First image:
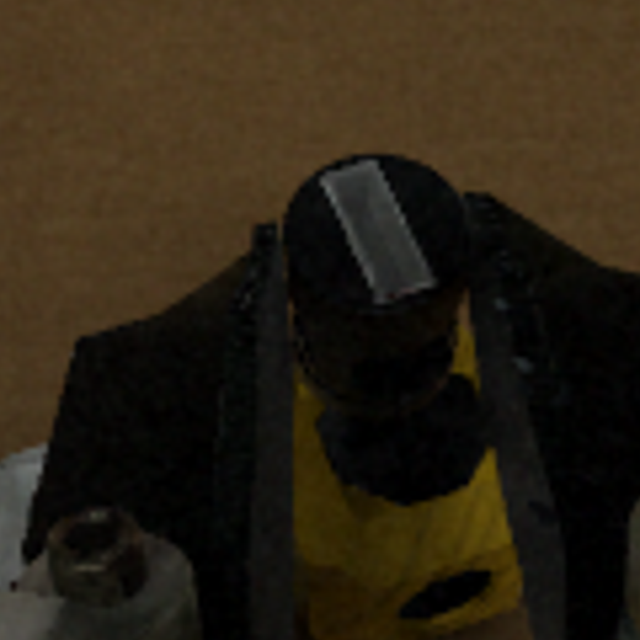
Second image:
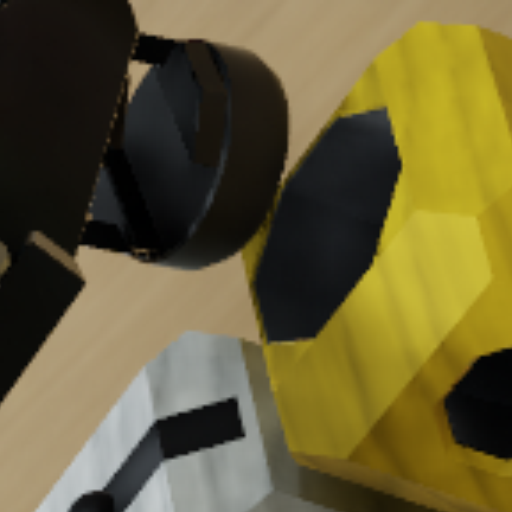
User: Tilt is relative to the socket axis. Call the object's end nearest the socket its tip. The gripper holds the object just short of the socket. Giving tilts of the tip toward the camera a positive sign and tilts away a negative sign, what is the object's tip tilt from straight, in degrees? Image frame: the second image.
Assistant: -5°

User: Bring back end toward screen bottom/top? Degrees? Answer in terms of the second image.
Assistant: Toward screen top, 7°

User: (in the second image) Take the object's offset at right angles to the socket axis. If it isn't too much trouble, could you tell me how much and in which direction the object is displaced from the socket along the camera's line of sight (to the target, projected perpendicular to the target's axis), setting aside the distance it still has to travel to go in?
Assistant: 6.1 mm away from the camera

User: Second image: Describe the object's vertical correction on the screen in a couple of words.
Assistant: Move it down

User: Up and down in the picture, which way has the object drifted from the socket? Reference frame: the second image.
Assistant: Up

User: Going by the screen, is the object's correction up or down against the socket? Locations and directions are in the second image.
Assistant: The correction is down on the screen.
